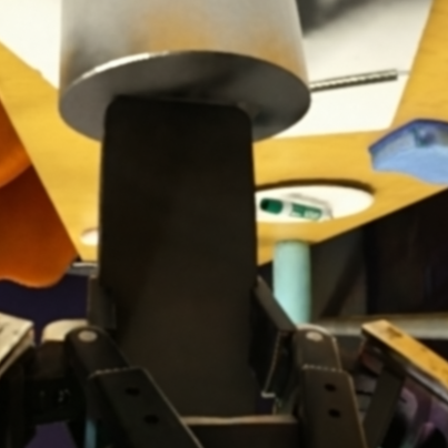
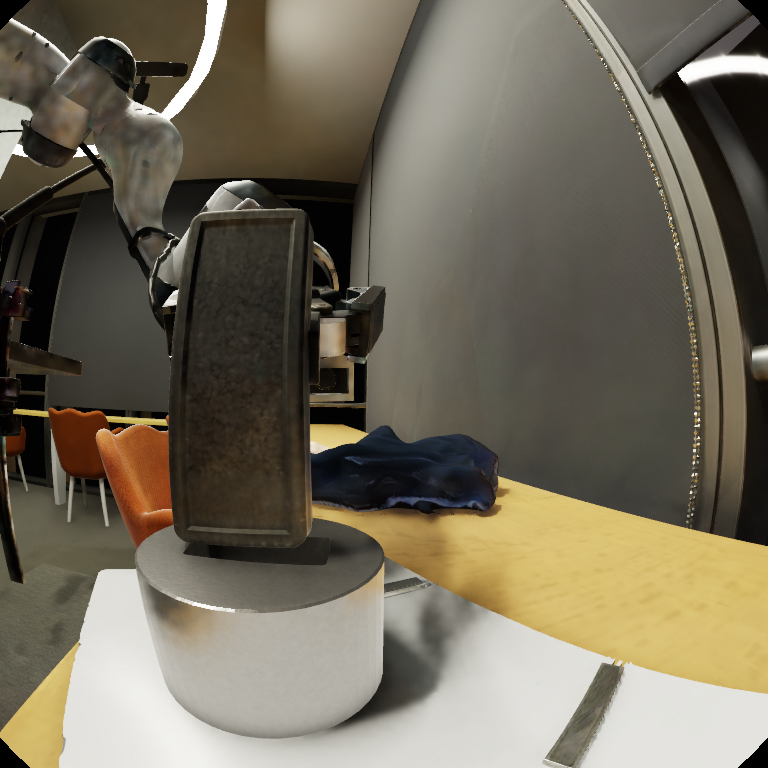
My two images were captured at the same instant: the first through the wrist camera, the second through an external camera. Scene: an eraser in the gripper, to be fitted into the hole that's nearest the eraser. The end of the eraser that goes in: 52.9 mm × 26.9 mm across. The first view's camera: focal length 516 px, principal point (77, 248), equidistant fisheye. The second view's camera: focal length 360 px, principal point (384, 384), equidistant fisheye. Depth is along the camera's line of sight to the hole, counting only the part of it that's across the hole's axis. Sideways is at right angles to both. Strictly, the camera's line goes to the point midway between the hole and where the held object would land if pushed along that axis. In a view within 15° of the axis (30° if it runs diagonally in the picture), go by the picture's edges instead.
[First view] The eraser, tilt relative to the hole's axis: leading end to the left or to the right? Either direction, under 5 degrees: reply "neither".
neither

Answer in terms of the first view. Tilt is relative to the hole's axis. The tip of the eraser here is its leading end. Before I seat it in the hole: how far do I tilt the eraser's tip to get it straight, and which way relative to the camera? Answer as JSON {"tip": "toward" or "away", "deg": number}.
{"tip": "toward", "deg": 2}

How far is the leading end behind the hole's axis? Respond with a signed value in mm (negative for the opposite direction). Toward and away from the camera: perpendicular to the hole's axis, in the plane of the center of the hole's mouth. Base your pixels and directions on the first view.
-4

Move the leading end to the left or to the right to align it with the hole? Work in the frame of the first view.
Right

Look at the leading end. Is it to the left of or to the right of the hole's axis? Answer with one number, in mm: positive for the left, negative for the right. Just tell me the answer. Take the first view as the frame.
+5
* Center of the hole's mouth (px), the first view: (185, 113)
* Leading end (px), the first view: (173, 115)
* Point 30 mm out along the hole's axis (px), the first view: (188, 191)
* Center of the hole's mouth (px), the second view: (258, 547)
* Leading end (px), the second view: (246, 538)
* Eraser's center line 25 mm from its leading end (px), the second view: (242, 476)
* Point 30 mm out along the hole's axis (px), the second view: (255, 471)
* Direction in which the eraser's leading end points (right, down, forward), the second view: [0.02, 0.99, -0.11]
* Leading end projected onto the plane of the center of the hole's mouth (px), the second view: (246, 543)
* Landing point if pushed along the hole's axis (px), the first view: (172, 110)
